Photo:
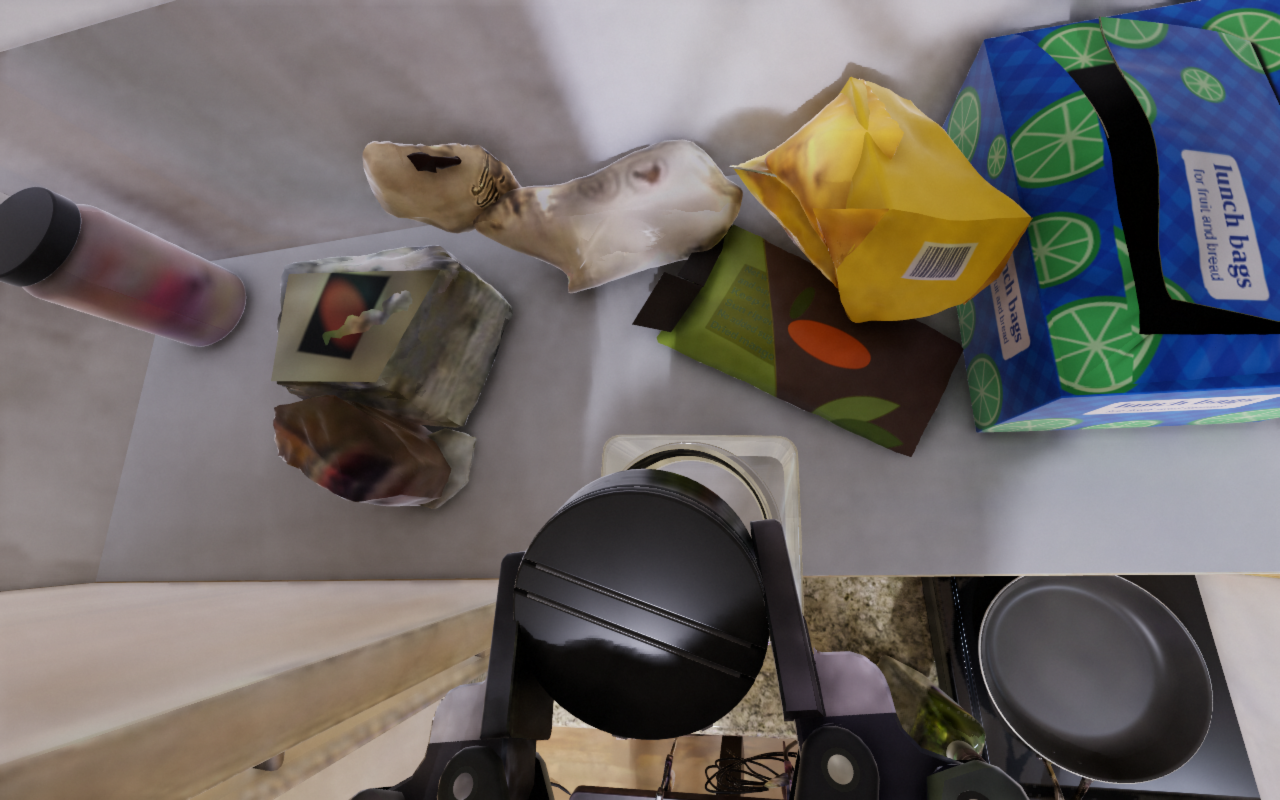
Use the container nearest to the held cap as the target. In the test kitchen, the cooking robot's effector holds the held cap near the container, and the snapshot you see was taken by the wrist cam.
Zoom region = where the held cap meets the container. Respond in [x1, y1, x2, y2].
[380, 260, 860, 740]
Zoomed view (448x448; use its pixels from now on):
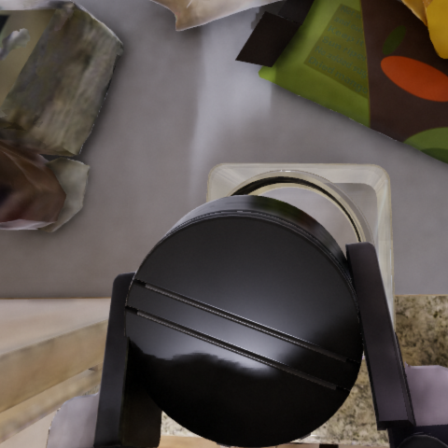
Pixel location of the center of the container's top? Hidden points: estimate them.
x=280, y=256
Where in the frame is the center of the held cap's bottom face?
x=249, y=295
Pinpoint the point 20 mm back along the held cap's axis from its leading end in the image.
x=238, y=335
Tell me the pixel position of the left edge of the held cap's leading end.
x=150, y=295
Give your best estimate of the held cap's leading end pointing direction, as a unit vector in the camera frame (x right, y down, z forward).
[0.14, -0.09, 0.99]
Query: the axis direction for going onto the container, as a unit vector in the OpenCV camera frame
[0.20, 0.24, 0.95]
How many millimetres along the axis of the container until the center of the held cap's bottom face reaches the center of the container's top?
Hard to tell when looking along the axis: roughly 1 to 16 mm. A look from the side would settle it.
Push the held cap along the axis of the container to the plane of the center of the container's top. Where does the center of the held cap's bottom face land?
x=257, y=291
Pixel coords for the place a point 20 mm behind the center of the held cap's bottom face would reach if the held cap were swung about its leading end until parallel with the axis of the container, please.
x=233, y=305
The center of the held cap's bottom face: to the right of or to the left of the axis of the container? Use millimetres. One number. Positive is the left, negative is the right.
+7.0
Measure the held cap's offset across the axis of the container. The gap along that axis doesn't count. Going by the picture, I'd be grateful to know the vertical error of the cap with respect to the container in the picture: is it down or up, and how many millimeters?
Down, 10.0 mm
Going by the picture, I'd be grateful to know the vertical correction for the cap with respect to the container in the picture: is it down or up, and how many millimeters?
Up, 10.0 mm
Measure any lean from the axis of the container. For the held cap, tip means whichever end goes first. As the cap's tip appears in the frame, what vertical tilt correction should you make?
Tip tilted down
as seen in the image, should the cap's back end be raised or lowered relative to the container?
it should be raised.
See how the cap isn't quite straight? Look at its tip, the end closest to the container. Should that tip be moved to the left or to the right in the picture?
Right
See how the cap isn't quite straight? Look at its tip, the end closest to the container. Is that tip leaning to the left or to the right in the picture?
Left
